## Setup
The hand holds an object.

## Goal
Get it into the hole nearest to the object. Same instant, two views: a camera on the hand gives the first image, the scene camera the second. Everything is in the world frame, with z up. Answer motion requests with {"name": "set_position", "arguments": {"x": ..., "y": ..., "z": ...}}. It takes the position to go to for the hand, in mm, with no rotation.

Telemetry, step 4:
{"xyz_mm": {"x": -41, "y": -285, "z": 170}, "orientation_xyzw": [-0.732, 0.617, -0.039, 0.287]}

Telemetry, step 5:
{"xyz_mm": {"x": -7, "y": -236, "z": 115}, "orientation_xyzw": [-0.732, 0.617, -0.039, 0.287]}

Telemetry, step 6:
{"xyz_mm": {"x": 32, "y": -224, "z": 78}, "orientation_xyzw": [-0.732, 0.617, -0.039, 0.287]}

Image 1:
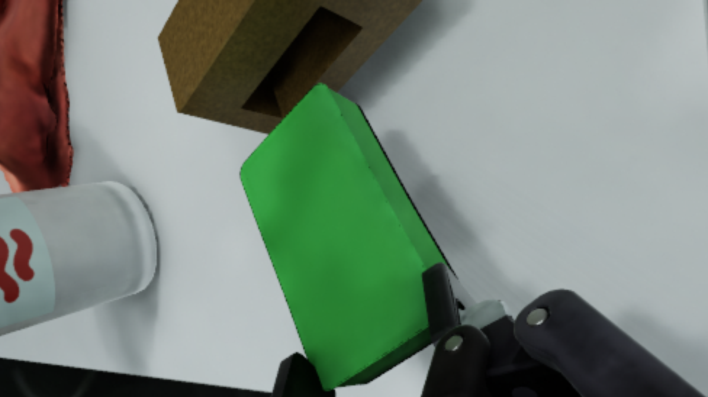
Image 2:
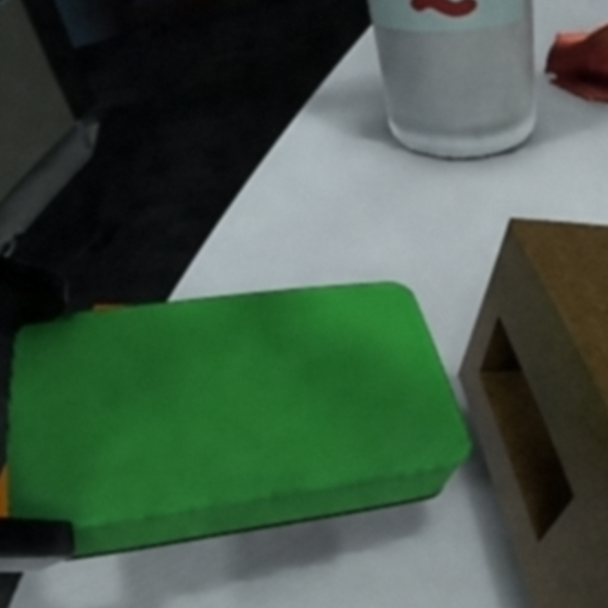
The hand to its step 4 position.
{"name": "set_position", "arguments": {"x": -41, "y": -285, "z": 170}}
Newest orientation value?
[-0.732, 0.617, -0.039, 0.287]
